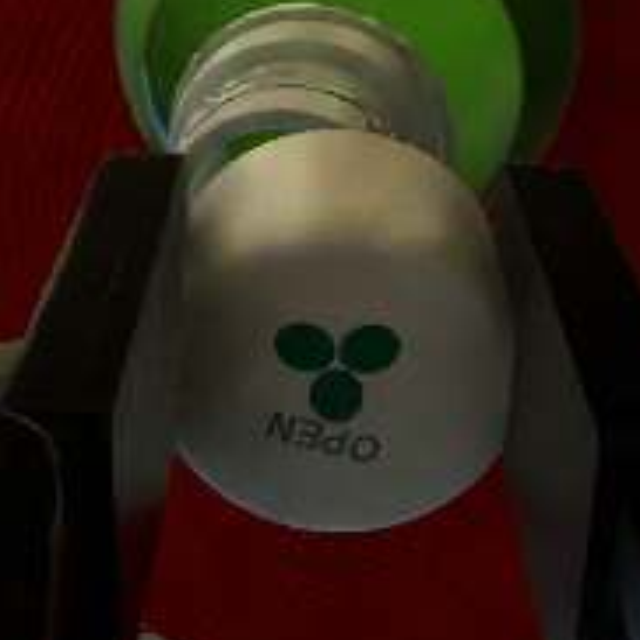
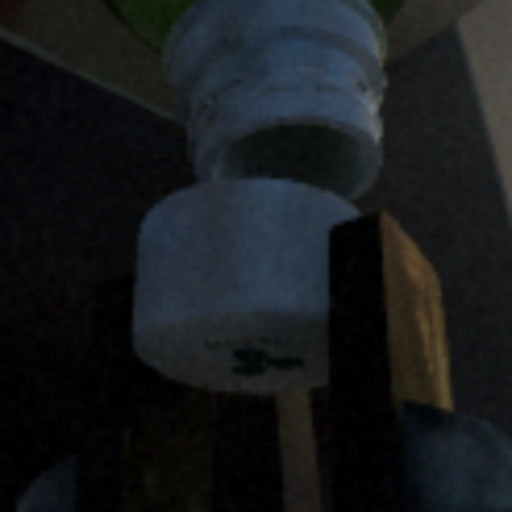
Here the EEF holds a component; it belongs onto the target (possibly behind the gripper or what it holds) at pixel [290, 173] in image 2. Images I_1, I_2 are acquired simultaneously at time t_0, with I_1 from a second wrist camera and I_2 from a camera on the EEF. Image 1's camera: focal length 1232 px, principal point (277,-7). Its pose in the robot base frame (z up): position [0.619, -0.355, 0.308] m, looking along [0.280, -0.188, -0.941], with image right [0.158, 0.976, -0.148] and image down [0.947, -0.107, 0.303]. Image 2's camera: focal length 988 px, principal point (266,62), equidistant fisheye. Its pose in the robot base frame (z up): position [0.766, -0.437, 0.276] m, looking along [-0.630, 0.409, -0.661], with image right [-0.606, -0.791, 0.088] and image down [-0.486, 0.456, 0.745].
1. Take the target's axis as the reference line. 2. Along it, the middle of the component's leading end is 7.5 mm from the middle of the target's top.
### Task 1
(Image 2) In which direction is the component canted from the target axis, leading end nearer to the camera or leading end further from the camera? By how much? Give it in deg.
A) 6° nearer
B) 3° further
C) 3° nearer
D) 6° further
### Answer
C
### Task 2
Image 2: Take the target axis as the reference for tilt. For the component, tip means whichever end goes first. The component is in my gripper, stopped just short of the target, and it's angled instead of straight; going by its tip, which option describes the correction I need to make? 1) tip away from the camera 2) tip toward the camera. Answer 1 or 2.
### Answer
1
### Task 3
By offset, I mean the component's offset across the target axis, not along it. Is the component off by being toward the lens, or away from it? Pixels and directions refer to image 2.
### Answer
Away from the lens, 2 mm.
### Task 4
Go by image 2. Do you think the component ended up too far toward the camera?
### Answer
No
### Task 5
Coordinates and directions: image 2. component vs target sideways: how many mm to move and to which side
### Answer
5 mm, right
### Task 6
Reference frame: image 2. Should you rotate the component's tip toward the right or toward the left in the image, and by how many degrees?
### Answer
Toward the left, 6°
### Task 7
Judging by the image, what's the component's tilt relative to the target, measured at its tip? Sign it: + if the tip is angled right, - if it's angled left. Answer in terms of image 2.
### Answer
6°
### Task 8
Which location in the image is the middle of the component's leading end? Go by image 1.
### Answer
(335,272)
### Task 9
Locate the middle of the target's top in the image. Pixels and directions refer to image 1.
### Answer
(285,225)
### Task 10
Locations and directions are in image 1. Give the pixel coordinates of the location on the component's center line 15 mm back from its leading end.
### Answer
(337,369)
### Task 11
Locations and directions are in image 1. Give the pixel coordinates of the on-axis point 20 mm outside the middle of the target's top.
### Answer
(250,340)
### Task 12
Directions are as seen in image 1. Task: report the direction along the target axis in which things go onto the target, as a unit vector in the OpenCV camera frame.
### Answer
[0.15, -0.30, 0.94]
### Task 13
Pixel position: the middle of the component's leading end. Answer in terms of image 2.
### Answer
(255,233)
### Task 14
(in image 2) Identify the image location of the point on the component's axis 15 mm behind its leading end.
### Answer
(253,339)
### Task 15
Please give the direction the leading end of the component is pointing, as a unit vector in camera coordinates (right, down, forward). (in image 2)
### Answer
[0.01, -0.78, 0.62]
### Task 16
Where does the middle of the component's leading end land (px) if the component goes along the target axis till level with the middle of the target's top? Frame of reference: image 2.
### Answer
(250,186)
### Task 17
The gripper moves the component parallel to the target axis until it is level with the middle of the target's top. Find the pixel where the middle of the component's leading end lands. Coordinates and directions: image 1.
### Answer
(343,233)
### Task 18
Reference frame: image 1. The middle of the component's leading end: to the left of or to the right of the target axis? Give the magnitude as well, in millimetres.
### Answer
right, 6 mm
